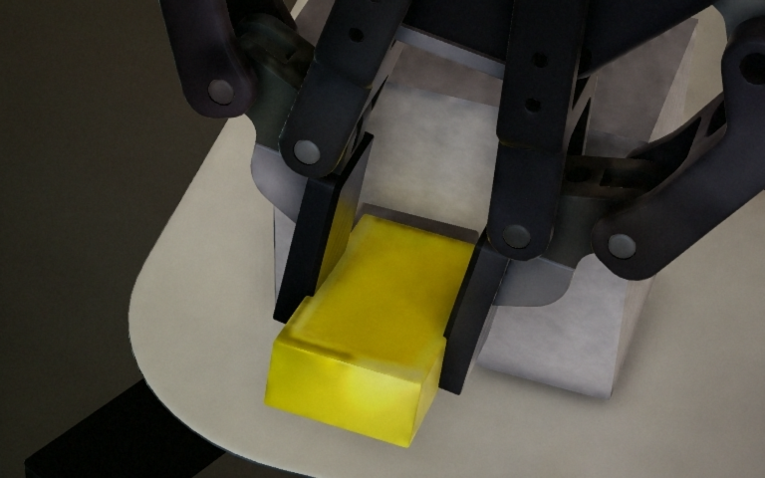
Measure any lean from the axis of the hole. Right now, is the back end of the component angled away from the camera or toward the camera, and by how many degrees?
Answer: Toward the camera, 15 degrees
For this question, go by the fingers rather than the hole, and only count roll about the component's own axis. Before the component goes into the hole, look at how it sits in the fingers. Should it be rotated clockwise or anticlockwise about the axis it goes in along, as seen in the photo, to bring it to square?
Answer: It should be rotated clockwise.
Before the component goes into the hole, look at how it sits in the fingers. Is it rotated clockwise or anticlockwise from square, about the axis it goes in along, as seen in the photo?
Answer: It's rotated anticlockwise from square.
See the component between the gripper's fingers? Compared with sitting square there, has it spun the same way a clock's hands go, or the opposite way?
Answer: It has spun the opposite way to a clock's hands, by 6°.
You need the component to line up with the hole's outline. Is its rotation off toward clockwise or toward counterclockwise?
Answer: It's off toward clockwise.
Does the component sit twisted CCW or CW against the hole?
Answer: It sits twisted 4° CW.
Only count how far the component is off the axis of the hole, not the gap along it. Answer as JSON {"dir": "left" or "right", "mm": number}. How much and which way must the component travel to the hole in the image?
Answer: {"dir": "left", "mm": 5.2}
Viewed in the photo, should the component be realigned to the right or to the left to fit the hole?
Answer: Left
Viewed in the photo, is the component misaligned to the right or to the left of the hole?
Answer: Right
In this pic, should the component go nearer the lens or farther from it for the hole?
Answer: Farther
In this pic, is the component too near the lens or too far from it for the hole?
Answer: Too near
